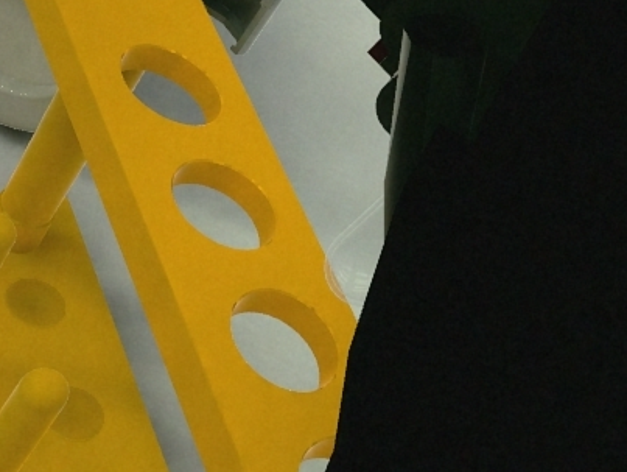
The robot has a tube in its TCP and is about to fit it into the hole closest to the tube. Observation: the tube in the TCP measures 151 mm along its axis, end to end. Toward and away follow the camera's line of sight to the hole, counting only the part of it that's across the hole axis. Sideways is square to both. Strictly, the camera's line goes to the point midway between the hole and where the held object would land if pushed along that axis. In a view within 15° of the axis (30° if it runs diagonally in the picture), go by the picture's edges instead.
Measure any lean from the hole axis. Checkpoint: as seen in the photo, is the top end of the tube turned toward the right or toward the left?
right

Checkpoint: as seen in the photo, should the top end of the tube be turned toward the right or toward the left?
left

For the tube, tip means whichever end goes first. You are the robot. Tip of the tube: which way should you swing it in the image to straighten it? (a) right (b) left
a

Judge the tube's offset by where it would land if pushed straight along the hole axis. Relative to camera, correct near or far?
Near

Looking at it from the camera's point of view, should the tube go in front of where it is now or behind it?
front

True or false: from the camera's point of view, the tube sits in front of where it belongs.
False

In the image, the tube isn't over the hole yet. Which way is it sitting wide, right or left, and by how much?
Right, 1.3 mm

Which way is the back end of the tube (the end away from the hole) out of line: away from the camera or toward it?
Away from the camera

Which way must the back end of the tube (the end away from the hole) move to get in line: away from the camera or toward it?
Toward it

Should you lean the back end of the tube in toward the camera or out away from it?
toward
